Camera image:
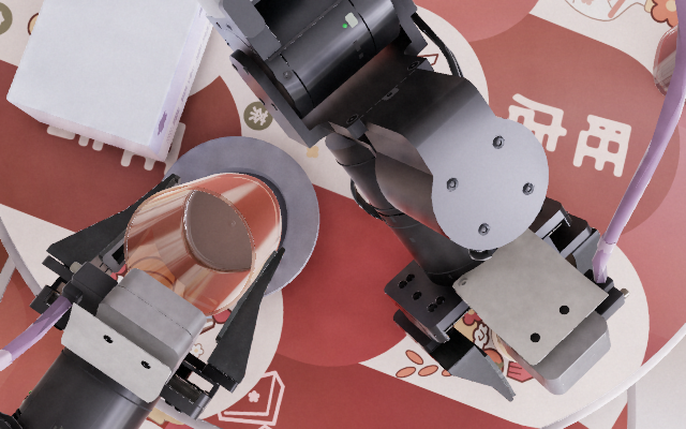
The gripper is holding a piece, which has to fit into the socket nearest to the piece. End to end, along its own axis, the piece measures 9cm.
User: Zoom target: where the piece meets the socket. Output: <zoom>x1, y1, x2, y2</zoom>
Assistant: <zoom>100, 60, 330, 290</zoom>
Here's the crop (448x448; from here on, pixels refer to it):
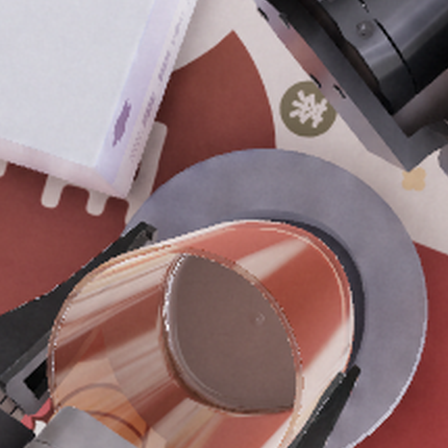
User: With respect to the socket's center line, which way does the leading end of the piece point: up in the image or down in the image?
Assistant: up
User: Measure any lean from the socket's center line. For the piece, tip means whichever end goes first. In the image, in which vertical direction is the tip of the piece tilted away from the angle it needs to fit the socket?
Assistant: Up
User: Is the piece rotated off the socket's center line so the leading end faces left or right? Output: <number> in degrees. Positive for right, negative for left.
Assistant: +10
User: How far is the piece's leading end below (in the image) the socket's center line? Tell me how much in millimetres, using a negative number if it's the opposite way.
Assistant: +4.0
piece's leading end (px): x=258, y=317
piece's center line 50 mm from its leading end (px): x=215, y=347
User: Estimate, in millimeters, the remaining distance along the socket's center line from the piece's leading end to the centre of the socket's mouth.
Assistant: Unclear when looking along the axis: probably 0 to 42 mm. A look from the side would help.
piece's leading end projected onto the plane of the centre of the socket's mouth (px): x=261, y=320
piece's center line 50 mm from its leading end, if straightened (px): x=244, y=302
